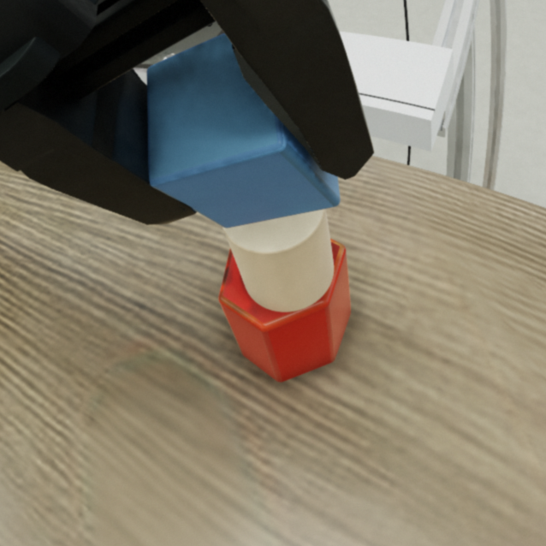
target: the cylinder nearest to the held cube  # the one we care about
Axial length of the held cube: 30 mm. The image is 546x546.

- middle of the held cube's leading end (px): (275, 160)
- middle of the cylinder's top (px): (271, 207)
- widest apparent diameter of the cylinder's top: 106 px
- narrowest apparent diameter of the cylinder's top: 82 px
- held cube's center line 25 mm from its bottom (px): (219, 110)
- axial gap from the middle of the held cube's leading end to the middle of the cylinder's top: 22 mm
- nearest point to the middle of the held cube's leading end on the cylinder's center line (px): (252, 147)
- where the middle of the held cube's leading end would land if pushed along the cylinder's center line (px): (291, 221)
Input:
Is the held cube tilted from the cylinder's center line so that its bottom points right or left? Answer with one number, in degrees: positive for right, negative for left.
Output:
+19
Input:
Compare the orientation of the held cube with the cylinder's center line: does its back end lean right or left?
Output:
left
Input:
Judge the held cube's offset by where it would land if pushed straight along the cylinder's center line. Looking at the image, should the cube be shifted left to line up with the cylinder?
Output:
Yes
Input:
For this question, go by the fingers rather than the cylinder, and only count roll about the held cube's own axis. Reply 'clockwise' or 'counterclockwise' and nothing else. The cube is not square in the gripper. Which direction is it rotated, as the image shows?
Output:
clockwise
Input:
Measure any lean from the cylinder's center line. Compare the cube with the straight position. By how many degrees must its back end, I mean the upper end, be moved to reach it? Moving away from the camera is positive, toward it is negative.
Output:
+16°
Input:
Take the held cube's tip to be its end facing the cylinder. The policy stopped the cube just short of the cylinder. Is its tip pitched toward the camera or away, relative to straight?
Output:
Its tip is pitched away from the camera.
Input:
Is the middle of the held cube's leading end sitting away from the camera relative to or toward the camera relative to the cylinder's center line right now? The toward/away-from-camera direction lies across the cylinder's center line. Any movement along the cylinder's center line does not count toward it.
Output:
toward
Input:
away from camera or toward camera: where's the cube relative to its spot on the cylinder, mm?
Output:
toward camera, 6 mm
